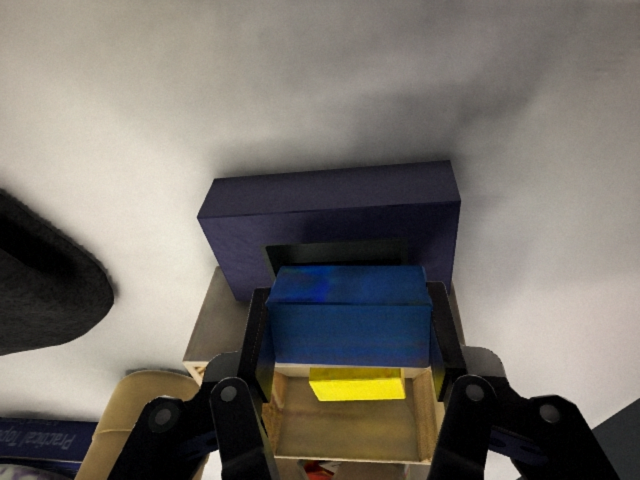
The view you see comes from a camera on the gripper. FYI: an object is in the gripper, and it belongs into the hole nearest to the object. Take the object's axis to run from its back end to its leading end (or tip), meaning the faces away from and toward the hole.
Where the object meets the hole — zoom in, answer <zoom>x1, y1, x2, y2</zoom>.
<zoom>160, 170, 460, 470</zoom>
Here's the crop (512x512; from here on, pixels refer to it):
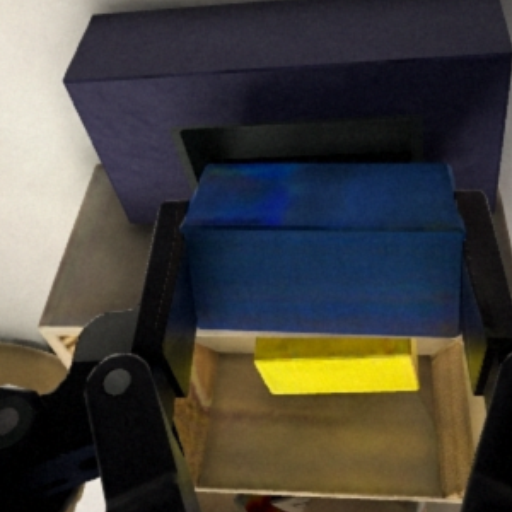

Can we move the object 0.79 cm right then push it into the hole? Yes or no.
No. That move goes the wrong way. Swing the object's back end 3 degrees right and 18 degrees to the far side, pivoting on its leading end. Twist it 2 degrees counterclockwise, as seen from its back end. Move the object 0.79 cm left. Then guide it straight in.

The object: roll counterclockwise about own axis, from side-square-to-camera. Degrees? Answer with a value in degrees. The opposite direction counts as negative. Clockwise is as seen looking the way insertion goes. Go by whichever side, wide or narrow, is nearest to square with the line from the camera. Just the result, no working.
7

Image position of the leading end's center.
[327, 212]

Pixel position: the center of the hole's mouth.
[300, 163]

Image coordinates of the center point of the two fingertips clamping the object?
[319, 202]

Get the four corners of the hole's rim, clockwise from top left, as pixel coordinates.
[178, 129], [414, 117], [414, 195], [203, 201]

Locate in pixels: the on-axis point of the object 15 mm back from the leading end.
[324, 248]

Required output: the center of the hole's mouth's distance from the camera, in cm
18.2 cm

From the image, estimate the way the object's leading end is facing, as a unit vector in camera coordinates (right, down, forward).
[0.13, -0.43, 0.89]

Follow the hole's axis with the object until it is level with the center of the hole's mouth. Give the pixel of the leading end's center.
[329, 164]

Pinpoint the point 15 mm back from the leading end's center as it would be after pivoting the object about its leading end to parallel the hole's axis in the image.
[326, 263]
